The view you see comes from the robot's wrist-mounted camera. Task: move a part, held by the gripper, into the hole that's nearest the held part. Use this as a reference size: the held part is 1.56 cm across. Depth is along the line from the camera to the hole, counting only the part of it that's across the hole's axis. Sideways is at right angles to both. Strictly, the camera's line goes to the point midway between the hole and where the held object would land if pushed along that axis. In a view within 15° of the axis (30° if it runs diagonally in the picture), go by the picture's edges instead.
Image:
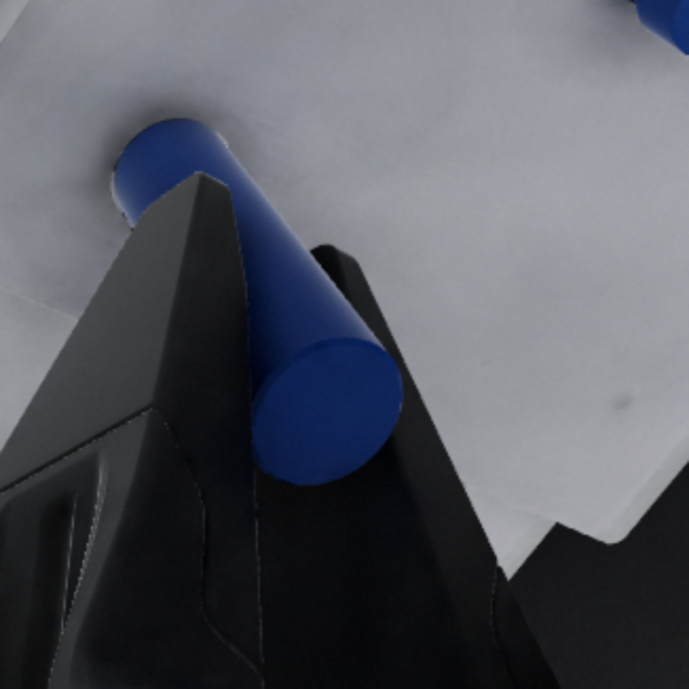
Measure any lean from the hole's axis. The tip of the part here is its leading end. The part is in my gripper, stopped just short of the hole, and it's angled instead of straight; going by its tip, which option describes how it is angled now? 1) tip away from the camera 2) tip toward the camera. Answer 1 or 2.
1

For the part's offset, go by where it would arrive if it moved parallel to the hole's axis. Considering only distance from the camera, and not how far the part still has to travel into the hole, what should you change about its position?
Move it farther from the camera

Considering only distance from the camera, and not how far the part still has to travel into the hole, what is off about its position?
It is too close to the camera

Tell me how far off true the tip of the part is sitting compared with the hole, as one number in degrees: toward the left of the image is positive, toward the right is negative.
3°
